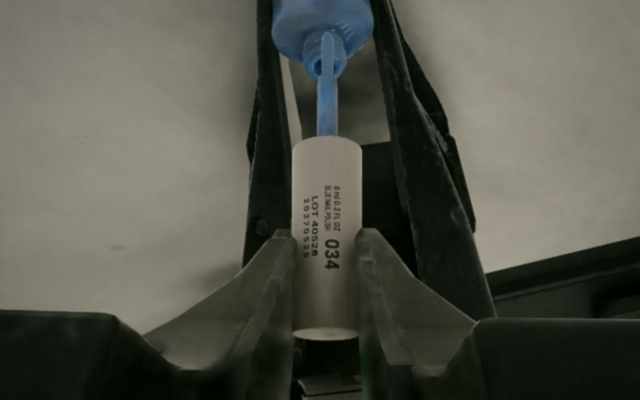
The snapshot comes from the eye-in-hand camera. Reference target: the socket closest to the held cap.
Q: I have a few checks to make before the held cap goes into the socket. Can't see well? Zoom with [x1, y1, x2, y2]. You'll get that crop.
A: [230, 0, 400, 170]
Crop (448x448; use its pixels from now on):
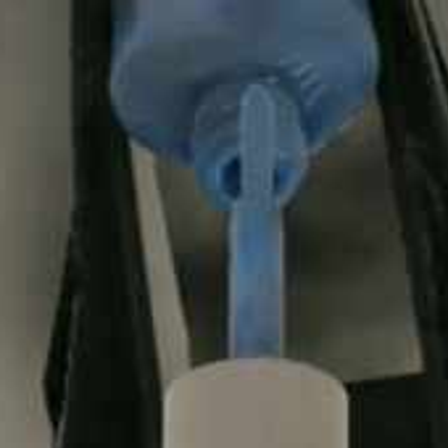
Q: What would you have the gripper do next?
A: Tilt the held cap's rear end 4 degrees right and 19 degrees to the near side, pivoting on its leading end. Move the held cap 2 mm left and 18 mm to the far side. Then slide it straight in.
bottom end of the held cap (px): (257, 88)
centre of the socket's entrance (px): (250, 179)
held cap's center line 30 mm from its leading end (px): (255, 358)
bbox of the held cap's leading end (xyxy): [243, 79, 271, 96]
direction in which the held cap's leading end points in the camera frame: [0.01, -0.93, 0.38]
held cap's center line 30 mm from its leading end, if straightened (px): (275, 287)
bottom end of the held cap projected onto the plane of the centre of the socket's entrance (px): (252, 36)
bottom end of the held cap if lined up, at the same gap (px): (254, 232)
